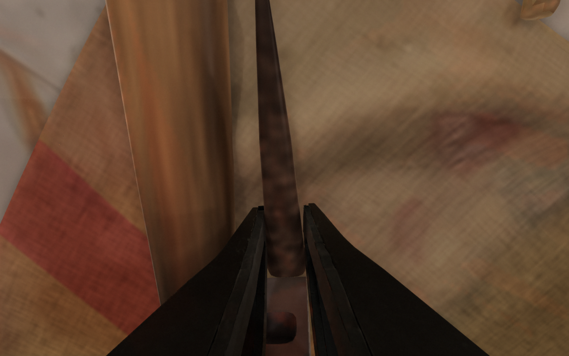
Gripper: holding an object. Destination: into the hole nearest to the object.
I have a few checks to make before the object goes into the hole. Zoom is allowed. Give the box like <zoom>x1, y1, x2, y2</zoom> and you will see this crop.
<zoom>110, 16, 450, 356</zoom>
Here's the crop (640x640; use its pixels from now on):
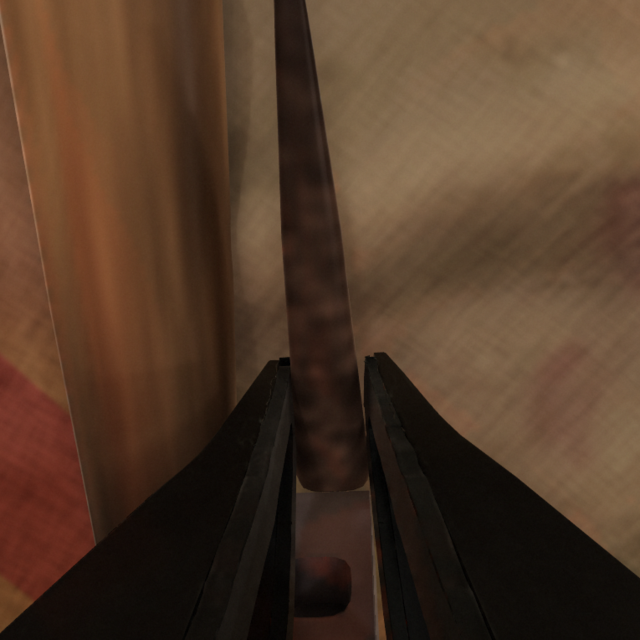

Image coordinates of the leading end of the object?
(333, 467)

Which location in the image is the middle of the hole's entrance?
(313, 584)

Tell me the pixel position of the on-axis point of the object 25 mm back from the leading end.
(325, 374)

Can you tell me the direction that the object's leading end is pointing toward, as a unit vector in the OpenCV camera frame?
[0.08, 0.92, 0.37]

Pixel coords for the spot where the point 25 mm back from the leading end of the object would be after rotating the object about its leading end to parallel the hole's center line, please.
(324, 366)

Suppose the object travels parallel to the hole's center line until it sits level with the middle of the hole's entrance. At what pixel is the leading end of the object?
(345, 586)

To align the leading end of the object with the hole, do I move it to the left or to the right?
left

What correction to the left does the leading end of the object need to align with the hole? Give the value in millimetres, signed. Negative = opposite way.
8

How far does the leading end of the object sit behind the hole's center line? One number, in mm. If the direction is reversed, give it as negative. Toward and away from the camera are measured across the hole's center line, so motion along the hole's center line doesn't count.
-2

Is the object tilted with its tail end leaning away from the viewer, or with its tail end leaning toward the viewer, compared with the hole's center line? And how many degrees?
8° toward
